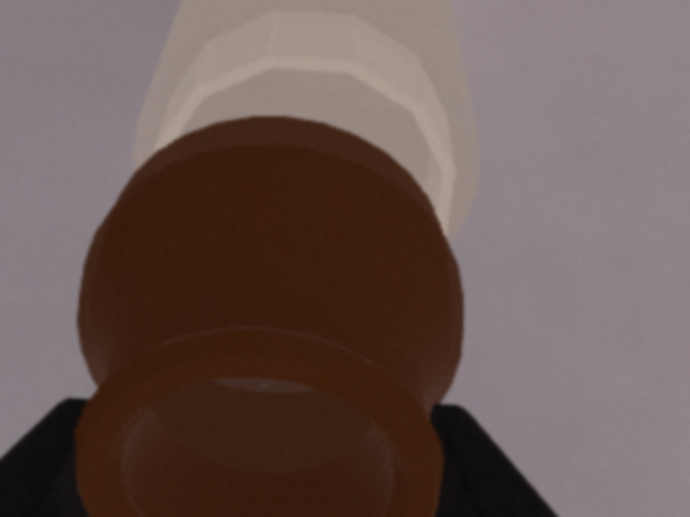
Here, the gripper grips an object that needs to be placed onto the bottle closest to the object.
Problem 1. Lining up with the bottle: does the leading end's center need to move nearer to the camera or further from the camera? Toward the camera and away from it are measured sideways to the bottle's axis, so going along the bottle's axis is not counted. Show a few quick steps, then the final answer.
Leading end at [273, 265], bottle at [301, 193]
Gap along the axis ≈ 4.9 mm
Pushed straight on, it lands at [276, 241]
Its miss has a component of 50.2 px further from the camera
Scale that way ≈ 7.3 px/mm
Offset = 50.2 / 7.3 = 6.9 mm
Final answer: nearer
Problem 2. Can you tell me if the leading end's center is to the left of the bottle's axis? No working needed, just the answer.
yes
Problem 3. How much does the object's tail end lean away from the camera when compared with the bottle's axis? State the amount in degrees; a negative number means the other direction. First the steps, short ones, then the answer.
Leading end at [273, 265]
30 mm back along its center line: [257, 460]
If it were straight, that would be at [253, 454]
The difference has a component of 5.6 px further from the camera
At about 8.16 px/mm, that's 5.6 / 8.16 = 0.7 mm
Its tail end leans asin(0.7 / 30) = 1° that way, so its leading end points nearer to the camera
Final answer: 1
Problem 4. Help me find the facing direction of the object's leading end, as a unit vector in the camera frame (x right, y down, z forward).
[0.08, -0.51, 0.86]
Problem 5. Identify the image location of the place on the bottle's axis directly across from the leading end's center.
[300, 216]
